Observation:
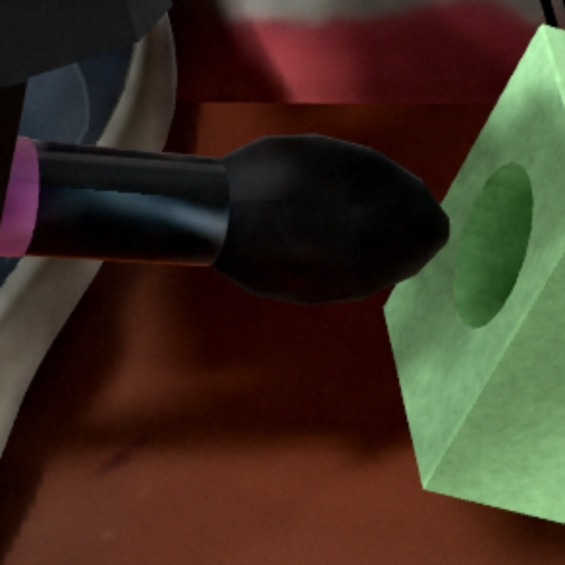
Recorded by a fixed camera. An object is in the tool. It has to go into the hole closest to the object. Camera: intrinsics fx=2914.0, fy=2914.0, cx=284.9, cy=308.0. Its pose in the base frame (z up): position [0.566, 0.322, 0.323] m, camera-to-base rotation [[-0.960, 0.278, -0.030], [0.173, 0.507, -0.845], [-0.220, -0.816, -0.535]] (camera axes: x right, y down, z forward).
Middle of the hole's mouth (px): (492, 245)
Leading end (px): (443, 230)
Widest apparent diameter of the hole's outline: 171 px
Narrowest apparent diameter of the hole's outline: 67 px
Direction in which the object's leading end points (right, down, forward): [0.94, 0.06, 0.35]
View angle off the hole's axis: 67°
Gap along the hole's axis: 8.8 mm
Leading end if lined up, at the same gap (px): (443, 232)
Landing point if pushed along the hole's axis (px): (492, 243)
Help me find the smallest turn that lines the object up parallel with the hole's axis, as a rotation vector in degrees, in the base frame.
[3, -8, -5]
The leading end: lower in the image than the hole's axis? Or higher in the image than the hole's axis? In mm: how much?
0.3 mm higher
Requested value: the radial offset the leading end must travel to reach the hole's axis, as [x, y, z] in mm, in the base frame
[0.1, 0.4, -0.1]
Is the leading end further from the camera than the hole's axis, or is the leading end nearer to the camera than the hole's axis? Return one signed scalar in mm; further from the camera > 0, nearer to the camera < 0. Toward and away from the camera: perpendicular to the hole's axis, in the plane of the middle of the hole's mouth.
0.4
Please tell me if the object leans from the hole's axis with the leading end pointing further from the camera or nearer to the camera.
Further
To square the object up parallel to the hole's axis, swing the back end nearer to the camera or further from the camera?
Further
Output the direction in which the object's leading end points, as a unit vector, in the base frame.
[-0.89, -0.10, -0.44]
